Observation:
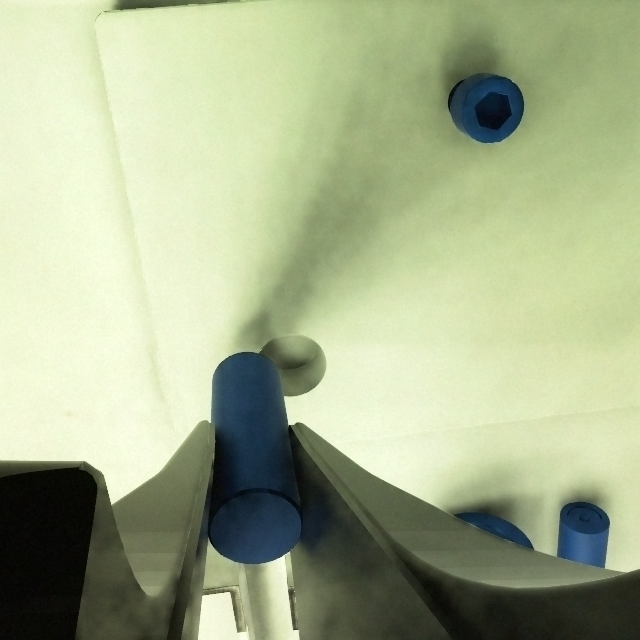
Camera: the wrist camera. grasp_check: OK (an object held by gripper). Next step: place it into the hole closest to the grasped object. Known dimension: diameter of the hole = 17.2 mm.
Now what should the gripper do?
Move the object 10.8 mm right and 2.7 mm away from the camera. Then guide it straight in.
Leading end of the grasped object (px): (246, 381)
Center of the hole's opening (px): (291, 366)
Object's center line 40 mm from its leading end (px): (253, 493)
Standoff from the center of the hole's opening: 10.1 mm
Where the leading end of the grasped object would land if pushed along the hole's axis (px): (246, 360)
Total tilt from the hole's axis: 2 degrees
